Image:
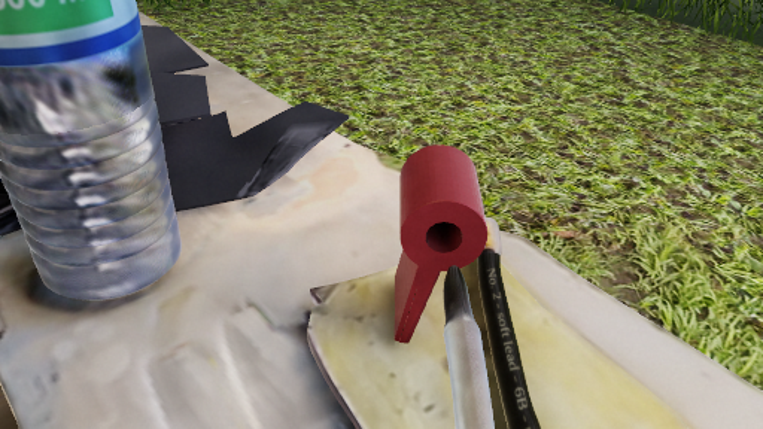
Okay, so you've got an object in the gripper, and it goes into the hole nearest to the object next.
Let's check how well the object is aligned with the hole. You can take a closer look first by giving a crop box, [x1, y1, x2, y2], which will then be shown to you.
[360, 190, 540, 370]
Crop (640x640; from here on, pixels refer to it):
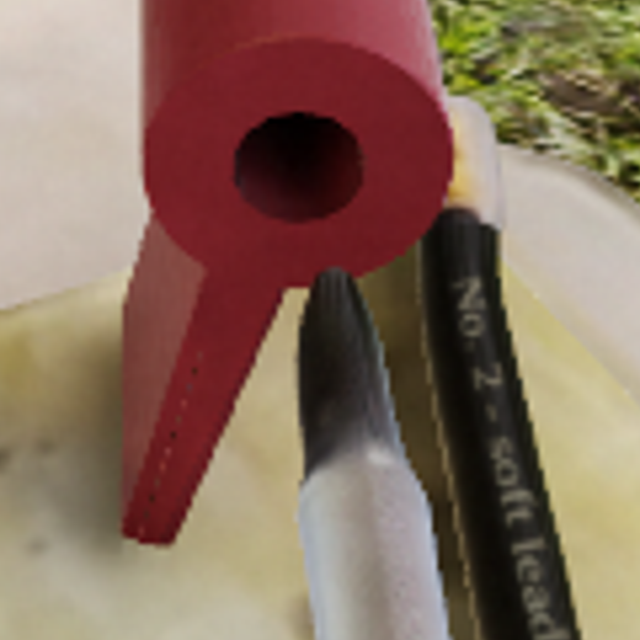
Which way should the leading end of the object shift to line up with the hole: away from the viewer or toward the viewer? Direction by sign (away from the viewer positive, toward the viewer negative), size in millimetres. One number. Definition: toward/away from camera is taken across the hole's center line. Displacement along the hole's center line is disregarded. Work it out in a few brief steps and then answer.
Leading end at (333, 279), hole at (298, 168)
Gap along the axis ≈ 18.6 mm
Pushed straight in, it lands at (319, 151)
Its miss has a component of 14.9 px toward the viewer
Scale that way ≈ 8.93 px/mm
Offset = 14.9 / 8.93 = 1.7 mm
Answer: 1.7
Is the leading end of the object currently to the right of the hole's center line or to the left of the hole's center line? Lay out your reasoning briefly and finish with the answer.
Leading end at (333, 279), hole at (298, 168)
Gap along the axis ≈ 18.6 mm
Pushed straight in, it lands at (319, 151)
Its miss has a component of 22.7 px to the right
Scale that way ≈ 11.05 px/mm
Offset = 22.7 / 11.05 = 2.1 mm
Answer: right
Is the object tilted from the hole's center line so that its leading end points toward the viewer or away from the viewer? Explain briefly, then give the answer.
Leading end at (333, 279)
30 mm back along its center line: (368, 574)
If it were straight, that would be at (361, 532)
The difference has a component of 45.9 px away from the viewer
At about 9.7 px/mm, that's 45.9 / 9.7 = 4.7 mm
Its back end leans asin(4.7 / 30) = 9° that way, so its leading end points toward the viewer
Answer: toward
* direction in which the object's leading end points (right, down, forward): [-0.01, -0.68, 0.73]
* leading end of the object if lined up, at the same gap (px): (310, 296)
